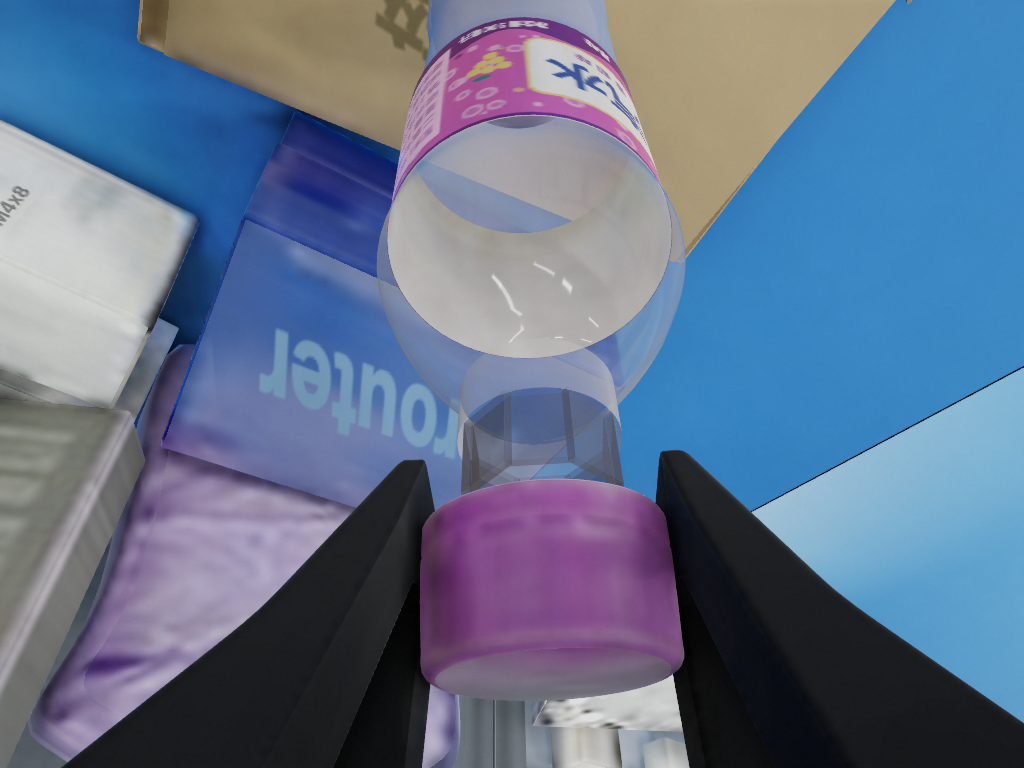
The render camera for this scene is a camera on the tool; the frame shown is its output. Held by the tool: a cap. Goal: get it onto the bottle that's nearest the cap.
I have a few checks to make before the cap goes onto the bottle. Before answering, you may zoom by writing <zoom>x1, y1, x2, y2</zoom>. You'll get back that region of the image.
<zoom>230, 198, 800, 768</zoom>
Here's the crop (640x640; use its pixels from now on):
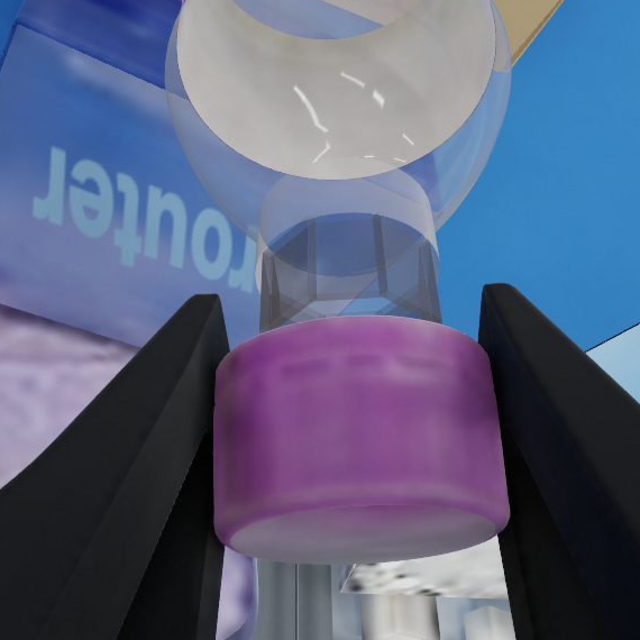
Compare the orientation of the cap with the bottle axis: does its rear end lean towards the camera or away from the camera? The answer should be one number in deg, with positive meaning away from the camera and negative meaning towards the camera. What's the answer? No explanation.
+10
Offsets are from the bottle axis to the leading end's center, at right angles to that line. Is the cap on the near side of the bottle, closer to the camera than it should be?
Yes
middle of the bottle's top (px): (351, 347)
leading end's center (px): (351, 375)
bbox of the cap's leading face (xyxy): [214, 313, 489, 422]
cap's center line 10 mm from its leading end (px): (357, 467)
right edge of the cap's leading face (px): (488, 367)
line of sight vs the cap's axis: 68°
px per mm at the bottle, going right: 7.7
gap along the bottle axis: 1.09 cm
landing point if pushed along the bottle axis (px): (347, 297)
